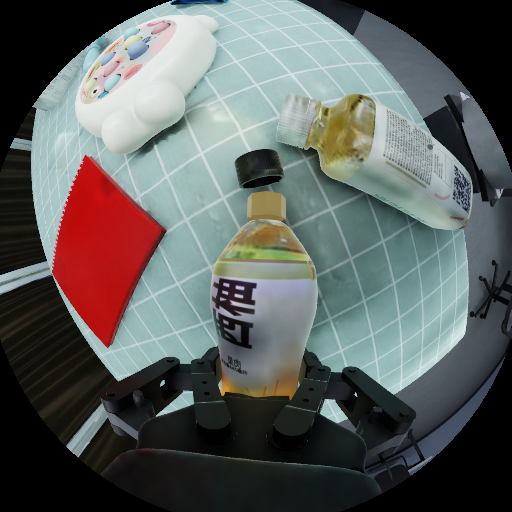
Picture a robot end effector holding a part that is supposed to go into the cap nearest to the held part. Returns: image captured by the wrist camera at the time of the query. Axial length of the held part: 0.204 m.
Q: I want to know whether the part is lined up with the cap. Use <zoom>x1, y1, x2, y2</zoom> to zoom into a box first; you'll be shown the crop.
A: <zoom>160, 160, 350, 350</zoom>
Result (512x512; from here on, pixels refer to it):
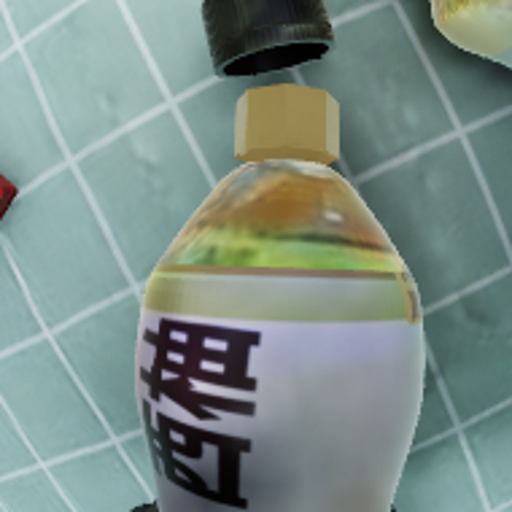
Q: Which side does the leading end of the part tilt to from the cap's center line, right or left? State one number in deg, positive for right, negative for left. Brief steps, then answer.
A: Leading end at (287, 102)
50 mm back along its center line: (282, 305)
If it were straight, that would be at (330, 294)
The difference has a component of 47.4 px left
At about 4.03 px/mm, that's 47.4 / 4.03 = 11.8 mm
Its rear end leans asin(11.8 / 50) = 14° that way, so its leading end points right
So: 14
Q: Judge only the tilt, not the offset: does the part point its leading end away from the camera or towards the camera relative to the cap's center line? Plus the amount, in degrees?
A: away, 12°
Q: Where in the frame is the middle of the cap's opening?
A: (275, 59)
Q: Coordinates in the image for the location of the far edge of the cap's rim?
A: (278, 70)
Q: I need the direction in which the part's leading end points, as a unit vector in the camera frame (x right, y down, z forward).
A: [0.03, -1.00, 0.03]
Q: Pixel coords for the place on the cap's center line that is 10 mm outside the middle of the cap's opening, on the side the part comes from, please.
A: (285, 98)
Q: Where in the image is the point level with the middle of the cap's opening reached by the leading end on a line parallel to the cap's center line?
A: (277, 61)
